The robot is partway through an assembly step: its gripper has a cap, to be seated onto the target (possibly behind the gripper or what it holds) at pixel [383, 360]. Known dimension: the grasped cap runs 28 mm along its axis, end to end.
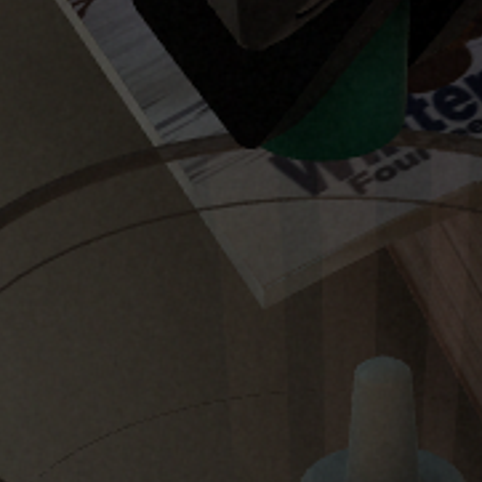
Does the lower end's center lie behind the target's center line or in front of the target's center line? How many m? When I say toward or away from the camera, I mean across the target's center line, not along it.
behind, 0.0051 m
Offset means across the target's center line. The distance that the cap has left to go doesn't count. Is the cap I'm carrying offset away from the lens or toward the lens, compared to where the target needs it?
It's offset away from the lens.
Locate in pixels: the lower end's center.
(323, 124)
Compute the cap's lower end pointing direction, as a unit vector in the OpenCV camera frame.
[0.06, 0.88, 0.47]
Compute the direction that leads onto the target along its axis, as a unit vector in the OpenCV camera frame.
[0.04, 0.87, 0.49]
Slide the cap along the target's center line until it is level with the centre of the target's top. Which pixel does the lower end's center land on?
(324, 335)
